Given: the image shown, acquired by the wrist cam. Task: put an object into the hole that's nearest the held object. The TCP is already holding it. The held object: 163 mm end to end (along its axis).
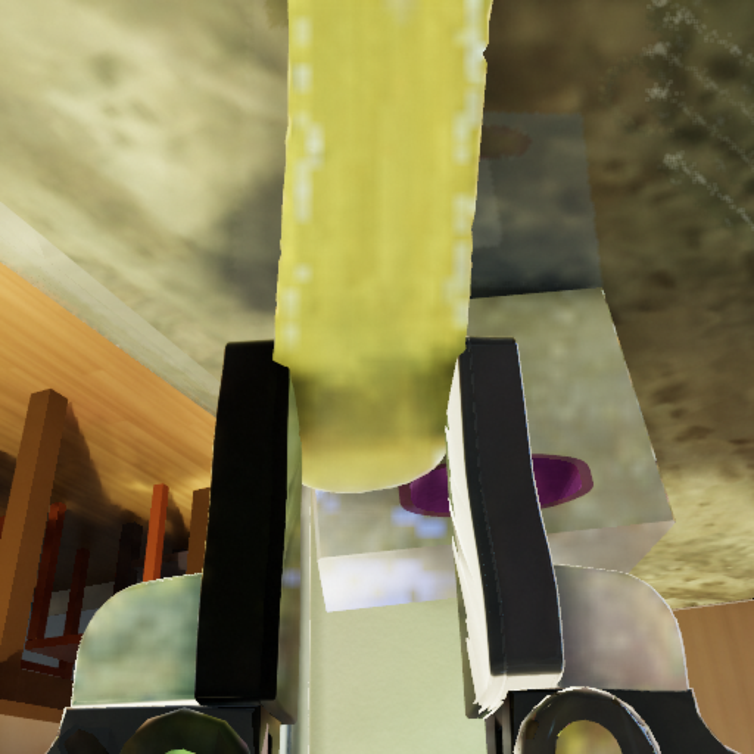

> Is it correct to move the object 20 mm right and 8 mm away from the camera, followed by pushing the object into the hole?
Yes. It's already straight, so go ahead.

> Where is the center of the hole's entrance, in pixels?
[496, 485]

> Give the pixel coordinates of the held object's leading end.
[366, 485]

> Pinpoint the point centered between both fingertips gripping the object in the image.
[366, 383]

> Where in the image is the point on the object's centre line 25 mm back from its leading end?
[362, 409]

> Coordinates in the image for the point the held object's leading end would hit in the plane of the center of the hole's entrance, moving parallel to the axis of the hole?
[366, 506]
